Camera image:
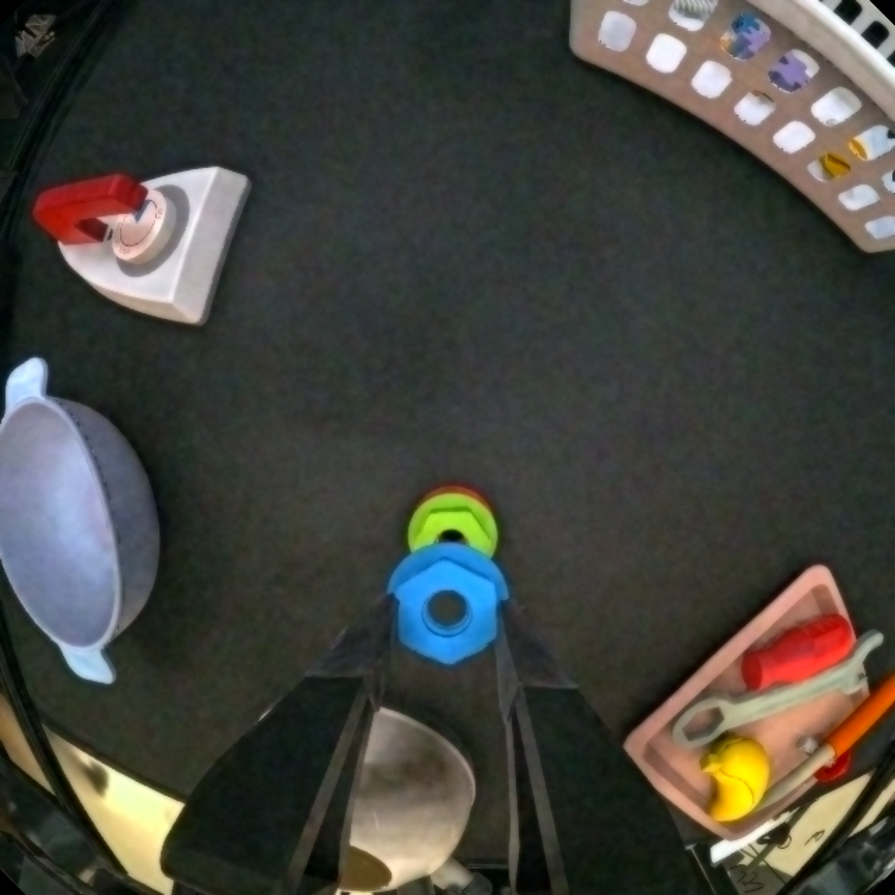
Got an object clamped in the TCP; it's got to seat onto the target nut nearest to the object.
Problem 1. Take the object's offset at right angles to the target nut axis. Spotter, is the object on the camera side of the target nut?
No
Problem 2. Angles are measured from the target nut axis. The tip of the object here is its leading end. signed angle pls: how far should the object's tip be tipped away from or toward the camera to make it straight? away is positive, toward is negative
-11°
